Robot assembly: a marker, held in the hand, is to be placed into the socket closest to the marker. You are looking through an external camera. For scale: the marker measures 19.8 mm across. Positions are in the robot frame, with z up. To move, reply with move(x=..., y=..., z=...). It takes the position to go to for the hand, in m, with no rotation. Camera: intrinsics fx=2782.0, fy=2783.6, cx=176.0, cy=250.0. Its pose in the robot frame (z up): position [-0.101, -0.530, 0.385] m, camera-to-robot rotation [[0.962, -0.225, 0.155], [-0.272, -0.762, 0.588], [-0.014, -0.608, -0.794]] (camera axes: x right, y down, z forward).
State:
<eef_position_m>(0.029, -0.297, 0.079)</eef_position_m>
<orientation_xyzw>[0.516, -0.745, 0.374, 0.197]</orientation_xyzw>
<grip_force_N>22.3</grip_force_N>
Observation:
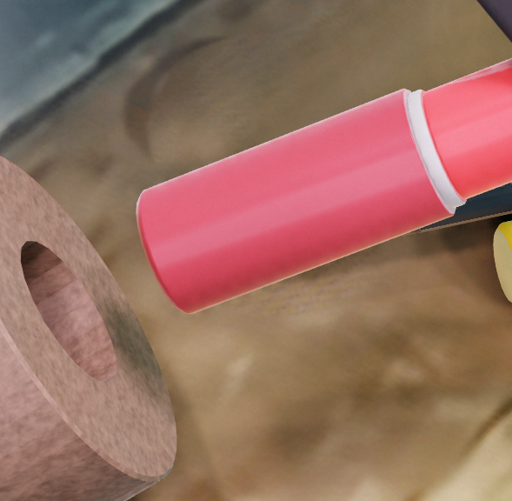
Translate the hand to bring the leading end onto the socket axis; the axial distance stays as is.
move(x=0.029, y=-0.297, z=0.079)
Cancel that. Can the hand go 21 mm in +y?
move(x=0.029, y=-0.276, z=0.079)
